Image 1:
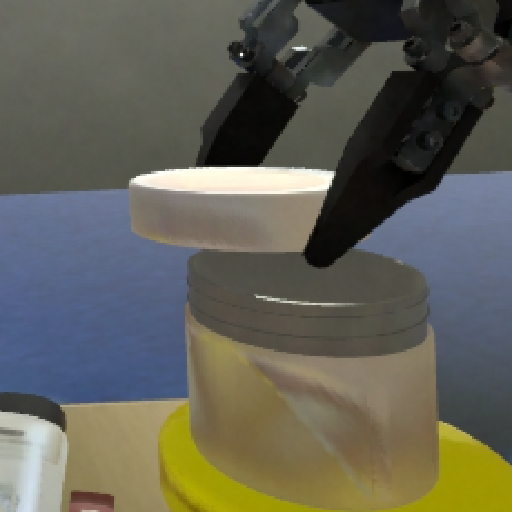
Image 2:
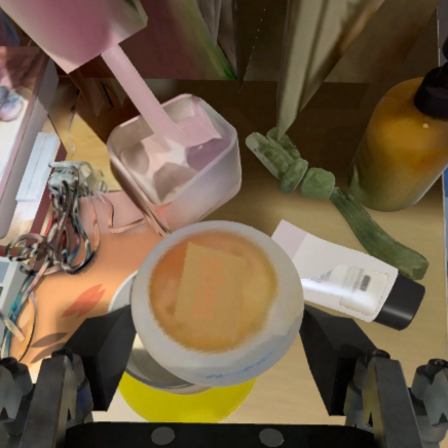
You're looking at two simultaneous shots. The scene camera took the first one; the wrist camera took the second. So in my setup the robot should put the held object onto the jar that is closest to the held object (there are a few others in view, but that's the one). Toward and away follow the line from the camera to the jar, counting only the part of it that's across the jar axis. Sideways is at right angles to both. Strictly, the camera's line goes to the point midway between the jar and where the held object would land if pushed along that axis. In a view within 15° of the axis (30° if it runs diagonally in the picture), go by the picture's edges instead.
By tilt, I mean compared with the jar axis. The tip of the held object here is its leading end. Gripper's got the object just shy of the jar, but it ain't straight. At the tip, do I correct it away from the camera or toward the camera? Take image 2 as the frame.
Toward

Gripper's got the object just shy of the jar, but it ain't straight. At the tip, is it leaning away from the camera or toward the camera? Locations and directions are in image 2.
Away

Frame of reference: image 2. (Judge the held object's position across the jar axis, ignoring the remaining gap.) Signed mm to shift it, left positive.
21 mm

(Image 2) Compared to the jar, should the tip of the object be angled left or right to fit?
Right.

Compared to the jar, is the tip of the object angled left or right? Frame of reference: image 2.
Left.
